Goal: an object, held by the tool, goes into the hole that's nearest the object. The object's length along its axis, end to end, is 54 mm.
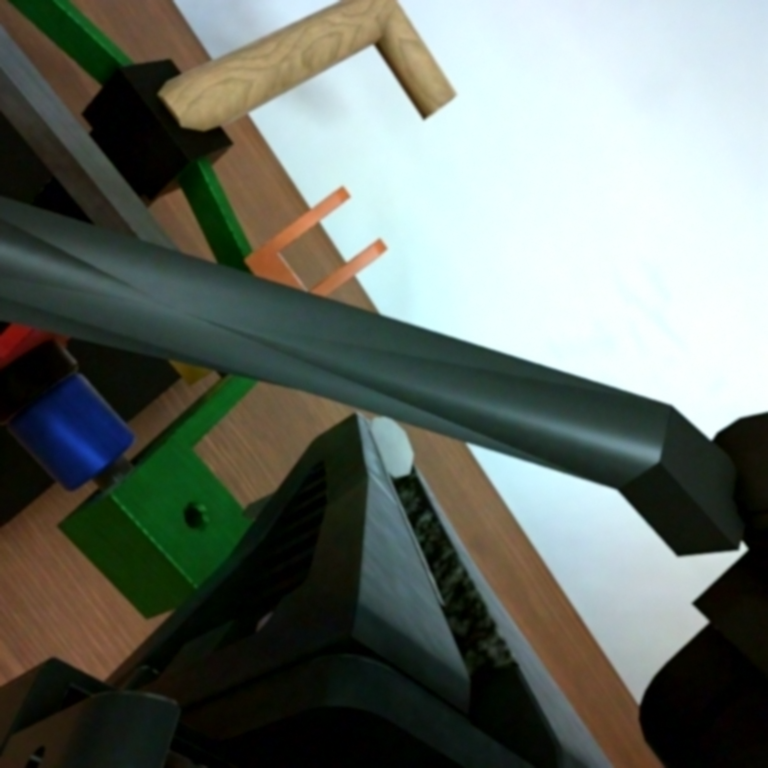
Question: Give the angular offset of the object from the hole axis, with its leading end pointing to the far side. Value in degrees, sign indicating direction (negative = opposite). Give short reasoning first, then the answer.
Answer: If it were straight, the object would be seen about 42° from end-on
It's seen about 41° from end-on
Its rear end leans 42 - 41 = 1° to the near side, so its leading end points to the far side
Final answer: 1
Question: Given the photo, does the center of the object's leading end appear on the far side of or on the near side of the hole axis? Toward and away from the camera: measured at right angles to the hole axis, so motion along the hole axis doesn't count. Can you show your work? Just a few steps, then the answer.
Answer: Leading end at x=243, y=515, hole at x=196, y=516
Gap along the axis ≈ 8.1 mm
Pushed straight in, it lands at x=225, y=524
Its miss has a component of 23.5 px to the far side
Scale that way ≈ 3.02 px/mm
Offset = 23.5 / 3.02 = 7.8 mm
Final answer: far side
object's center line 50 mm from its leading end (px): x=379, y=452
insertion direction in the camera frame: [-0.74, 0.40, 0.54]
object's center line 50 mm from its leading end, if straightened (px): x=381, y=451
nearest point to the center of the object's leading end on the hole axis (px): x=214, y=507
